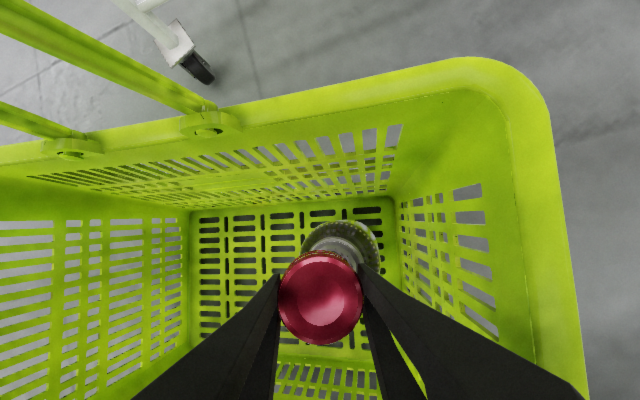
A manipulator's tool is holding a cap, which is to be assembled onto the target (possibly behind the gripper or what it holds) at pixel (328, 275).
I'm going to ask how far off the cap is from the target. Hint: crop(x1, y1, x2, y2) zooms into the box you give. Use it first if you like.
crop(250, 250, 390, 390)
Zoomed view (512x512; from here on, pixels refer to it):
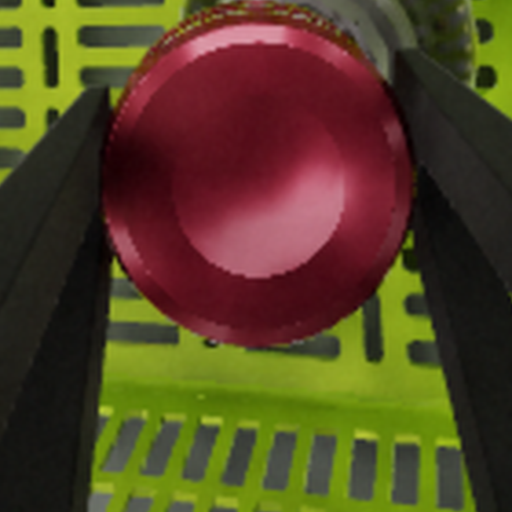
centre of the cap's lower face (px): (253,139)
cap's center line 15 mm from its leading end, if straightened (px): (226,177)
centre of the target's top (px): (285,93)
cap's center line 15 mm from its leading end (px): (257,172)
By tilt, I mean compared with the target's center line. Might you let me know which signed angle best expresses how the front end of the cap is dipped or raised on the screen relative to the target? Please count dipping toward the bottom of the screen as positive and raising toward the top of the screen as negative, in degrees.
+3°
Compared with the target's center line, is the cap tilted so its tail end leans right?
yes
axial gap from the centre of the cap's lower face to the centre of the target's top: 23 mm
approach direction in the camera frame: [0.22, 0.07, 0.97]
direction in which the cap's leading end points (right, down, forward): [-0.04, 0.12, 0.99]
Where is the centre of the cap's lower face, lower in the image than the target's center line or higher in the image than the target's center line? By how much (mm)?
0 mm
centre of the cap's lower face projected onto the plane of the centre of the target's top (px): (284,95)
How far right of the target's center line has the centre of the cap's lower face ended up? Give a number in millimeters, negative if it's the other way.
0
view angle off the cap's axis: 15 degrees
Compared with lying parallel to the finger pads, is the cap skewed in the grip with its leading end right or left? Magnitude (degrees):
0 degrees
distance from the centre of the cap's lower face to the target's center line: 0 mm
